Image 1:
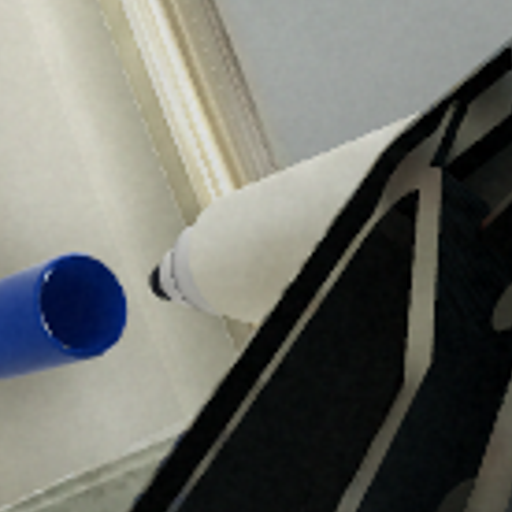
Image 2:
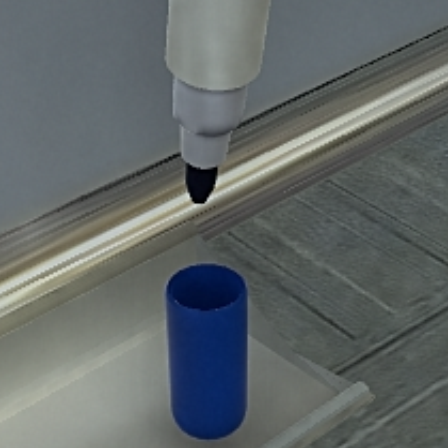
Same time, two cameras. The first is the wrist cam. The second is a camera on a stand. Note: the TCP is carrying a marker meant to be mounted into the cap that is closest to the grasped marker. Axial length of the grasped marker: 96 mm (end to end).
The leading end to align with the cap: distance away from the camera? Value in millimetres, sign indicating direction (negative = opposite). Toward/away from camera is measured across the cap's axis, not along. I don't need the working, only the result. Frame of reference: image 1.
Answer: -1.9
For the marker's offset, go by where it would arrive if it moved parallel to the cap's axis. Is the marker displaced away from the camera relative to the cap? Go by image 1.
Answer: Yes
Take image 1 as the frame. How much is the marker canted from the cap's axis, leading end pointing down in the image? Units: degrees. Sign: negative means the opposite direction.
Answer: 0
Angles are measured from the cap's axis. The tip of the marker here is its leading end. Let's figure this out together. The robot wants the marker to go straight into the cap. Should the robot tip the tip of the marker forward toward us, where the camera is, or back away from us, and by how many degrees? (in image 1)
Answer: Forward toward us, 8 degrees.
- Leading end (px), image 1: x=156, y=284
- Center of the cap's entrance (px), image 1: x=82, y=305
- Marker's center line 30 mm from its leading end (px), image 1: x=300, y=240
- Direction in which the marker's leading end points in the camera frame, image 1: [-0.54, 0.26, 0.80]
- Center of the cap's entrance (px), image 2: x=206, y=287
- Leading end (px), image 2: x=198, y=202
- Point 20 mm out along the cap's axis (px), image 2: x=205, y=153
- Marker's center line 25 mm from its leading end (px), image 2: x=216, y=27
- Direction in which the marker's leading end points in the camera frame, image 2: [-0.08, 0.75, 0.66]
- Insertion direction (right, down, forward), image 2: [0.01, 0.82, 0.58]
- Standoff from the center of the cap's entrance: 11.9 mm
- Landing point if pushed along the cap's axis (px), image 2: x=199, y=279
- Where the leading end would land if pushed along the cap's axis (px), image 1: x=98, y=303
